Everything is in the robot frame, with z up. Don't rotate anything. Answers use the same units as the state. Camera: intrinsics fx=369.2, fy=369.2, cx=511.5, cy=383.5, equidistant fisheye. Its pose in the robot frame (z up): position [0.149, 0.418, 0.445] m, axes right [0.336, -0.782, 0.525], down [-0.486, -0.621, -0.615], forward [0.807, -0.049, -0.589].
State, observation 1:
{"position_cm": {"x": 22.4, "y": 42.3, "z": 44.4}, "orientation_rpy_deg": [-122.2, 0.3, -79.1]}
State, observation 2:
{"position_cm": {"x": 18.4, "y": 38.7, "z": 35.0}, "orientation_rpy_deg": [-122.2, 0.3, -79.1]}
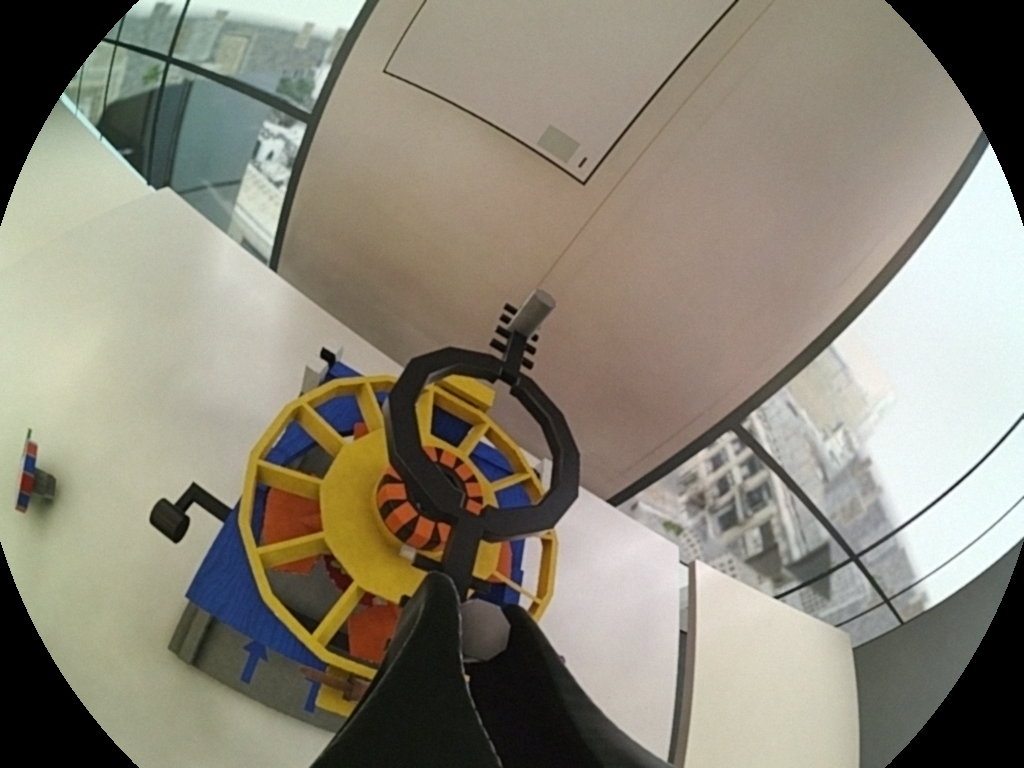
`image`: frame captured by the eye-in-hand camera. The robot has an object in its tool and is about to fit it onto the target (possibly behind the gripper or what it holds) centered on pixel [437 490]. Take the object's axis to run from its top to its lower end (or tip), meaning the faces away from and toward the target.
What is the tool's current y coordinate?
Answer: 38.7
